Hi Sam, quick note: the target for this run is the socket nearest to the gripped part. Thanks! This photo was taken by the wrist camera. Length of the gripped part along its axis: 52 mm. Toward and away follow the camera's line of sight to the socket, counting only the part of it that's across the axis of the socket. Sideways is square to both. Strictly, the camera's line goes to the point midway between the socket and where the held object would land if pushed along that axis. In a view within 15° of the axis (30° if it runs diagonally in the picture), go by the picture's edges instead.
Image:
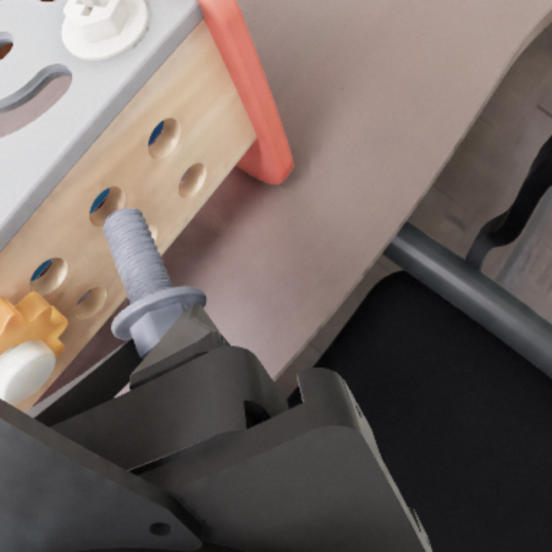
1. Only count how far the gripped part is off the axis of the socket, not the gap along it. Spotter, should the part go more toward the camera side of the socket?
No
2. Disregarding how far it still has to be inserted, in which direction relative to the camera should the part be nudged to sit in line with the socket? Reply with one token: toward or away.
away
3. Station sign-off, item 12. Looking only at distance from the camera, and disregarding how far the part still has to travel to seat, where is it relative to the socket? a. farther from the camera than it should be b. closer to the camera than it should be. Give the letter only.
b
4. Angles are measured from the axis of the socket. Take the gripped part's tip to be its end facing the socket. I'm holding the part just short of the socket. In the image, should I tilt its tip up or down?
Down
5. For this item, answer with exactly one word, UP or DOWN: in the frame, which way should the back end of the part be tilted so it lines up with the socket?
UP
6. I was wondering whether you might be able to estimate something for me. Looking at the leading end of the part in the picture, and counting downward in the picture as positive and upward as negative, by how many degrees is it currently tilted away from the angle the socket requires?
-26.1°
